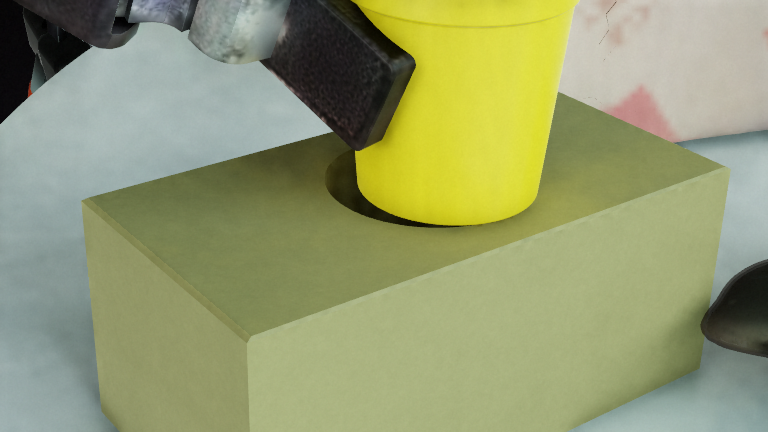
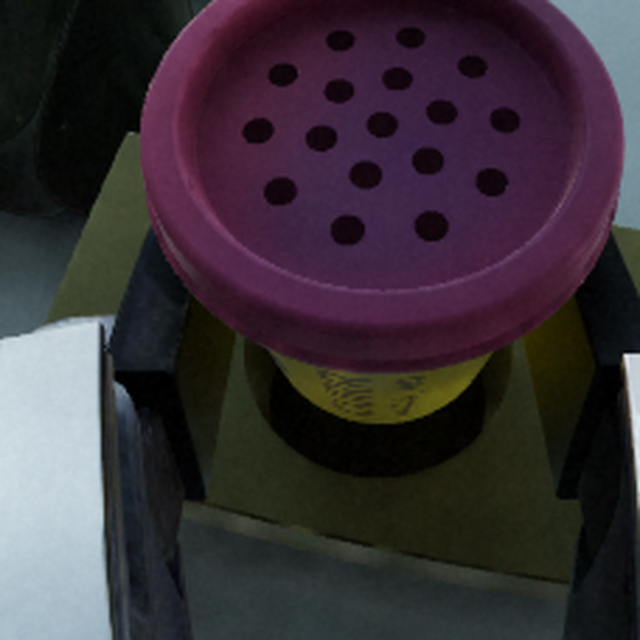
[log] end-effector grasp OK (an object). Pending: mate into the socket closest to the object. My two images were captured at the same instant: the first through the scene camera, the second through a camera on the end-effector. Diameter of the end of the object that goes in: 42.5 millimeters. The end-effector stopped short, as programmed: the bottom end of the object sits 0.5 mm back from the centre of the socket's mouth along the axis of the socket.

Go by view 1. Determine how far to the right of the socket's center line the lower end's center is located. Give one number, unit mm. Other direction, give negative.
+4

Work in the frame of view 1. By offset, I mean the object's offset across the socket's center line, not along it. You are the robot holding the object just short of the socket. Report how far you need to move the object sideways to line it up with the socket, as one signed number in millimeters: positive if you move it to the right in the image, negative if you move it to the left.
-4 mm

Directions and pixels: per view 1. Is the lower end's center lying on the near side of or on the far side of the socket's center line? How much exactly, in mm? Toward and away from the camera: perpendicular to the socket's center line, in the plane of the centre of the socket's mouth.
near side, 3 mm
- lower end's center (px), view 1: [447, 184]
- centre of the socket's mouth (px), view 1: [429, 178]
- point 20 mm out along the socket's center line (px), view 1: [433, 88]
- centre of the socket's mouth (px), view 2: [378, 344]
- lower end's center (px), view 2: [380, 315]
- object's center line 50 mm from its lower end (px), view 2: [382, 129]
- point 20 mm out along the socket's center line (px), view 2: [379, 294]
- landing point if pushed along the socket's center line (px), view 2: [380, 316]
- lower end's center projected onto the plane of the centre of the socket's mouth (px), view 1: [447, 186]

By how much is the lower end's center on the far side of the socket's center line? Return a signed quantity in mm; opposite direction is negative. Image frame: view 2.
+5

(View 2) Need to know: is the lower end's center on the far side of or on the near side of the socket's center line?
far side

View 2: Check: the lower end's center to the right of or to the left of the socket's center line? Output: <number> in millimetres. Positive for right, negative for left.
0

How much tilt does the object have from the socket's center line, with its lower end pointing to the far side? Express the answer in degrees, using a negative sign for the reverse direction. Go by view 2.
-1

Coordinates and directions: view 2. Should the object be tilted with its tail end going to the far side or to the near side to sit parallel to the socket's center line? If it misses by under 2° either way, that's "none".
none
